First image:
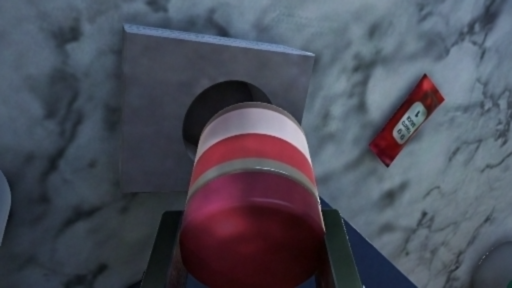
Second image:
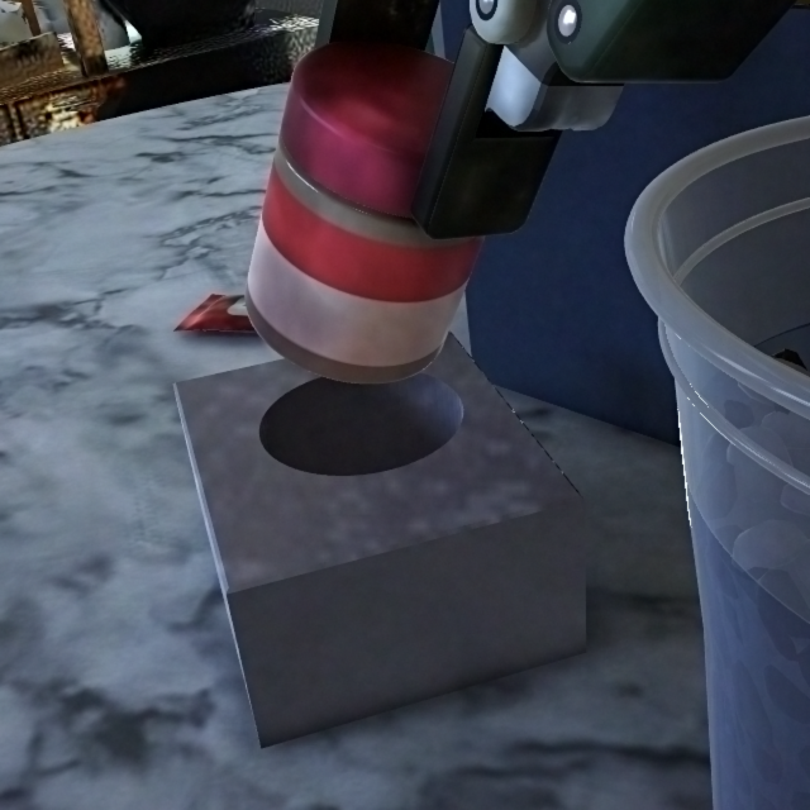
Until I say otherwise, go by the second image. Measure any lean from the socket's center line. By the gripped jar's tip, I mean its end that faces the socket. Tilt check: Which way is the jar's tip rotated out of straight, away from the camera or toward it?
The tip is rotated 14° away from the camera.
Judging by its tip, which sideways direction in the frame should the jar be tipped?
Right
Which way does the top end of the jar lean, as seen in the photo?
Right
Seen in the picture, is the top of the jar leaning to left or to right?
right
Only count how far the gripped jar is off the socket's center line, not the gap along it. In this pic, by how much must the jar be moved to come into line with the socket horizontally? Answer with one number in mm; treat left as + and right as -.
-1 mm
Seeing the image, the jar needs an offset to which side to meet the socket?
The right
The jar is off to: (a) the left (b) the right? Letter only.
a
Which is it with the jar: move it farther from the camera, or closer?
Move it closer to the camera, 2 mm.
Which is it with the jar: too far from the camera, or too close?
Too far from the camera, 2 mm.
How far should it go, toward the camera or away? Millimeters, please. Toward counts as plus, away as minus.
+2 mm
